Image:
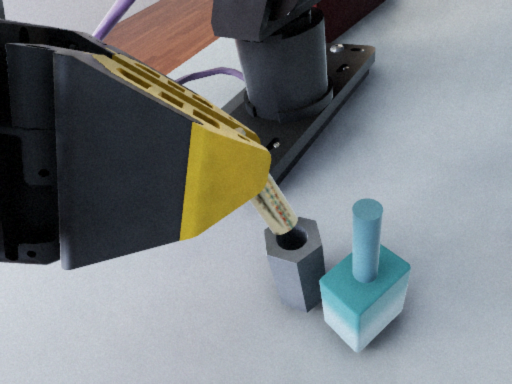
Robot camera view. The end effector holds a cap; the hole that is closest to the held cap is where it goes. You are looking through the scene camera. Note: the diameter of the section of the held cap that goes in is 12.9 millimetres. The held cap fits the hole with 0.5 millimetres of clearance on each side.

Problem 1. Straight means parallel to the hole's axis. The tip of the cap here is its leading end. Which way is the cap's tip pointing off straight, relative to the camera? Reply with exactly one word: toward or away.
toward

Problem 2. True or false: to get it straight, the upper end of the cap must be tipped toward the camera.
True

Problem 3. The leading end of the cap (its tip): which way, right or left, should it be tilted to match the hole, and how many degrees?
Left, 19°

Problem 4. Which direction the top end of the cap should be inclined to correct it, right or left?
It should be inclined to the right.

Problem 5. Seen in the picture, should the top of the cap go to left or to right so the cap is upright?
right

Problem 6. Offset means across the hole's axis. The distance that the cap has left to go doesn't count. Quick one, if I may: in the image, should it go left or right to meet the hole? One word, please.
right

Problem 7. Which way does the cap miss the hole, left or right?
left

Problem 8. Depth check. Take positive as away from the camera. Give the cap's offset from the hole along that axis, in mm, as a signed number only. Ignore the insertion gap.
+2.8

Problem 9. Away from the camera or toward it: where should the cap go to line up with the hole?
Toward it

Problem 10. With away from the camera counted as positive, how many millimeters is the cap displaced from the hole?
2.8 mm
